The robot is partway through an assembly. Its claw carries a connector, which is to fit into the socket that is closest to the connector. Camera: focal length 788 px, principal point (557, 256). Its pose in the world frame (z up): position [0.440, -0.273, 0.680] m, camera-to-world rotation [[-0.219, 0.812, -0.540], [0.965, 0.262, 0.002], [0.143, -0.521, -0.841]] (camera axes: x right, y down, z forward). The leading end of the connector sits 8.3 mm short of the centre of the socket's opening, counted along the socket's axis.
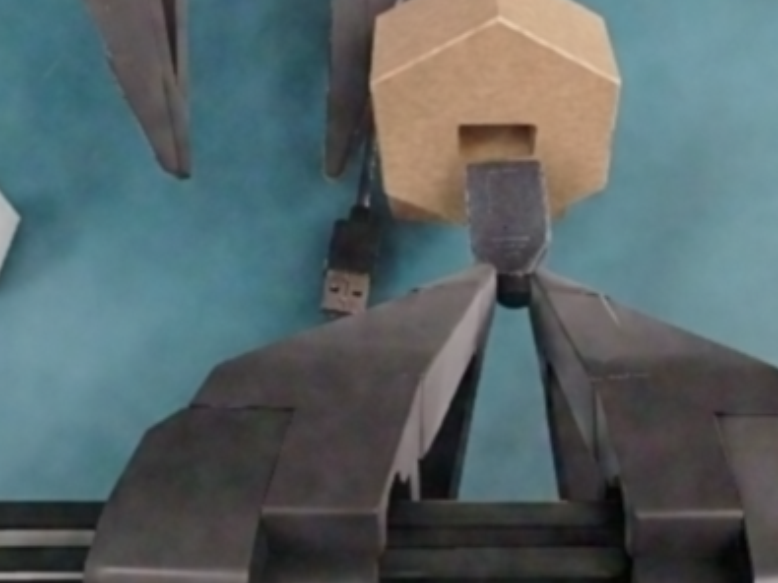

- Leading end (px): (503, 172)
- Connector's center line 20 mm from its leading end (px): (509, 243)
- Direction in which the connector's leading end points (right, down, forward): [-0.10, -0.82, 0.56]
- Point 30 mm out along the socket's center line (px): (505, 230)
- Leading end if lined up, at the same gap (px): (499, 163)
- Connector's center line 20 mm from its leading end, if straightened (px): (509, 233)
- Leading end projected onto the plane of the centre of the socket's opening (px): (501, 149)

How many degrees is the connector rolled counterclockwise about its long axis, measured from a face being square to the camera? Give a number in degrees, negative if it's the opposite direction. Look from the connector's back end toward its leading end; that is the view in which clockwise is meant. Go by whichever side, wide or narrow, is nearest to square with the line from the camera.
-3

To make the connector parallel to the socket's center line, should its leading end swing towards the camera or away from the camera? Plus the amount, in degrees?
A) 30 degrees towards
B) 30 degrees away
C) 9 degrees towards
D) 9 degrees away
D

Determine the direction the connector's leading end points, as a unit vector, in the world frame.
[-0.95, -0.31, -0.05]

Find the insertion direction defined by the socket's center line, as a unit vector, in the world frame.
[-0.93, -0.29, -0.22]

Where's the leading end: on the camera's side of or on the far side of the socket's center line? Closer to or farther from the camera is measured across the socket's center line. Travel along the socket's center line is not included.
Far side

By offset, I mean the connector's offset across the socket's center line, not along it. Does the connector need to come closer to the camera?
Yes.
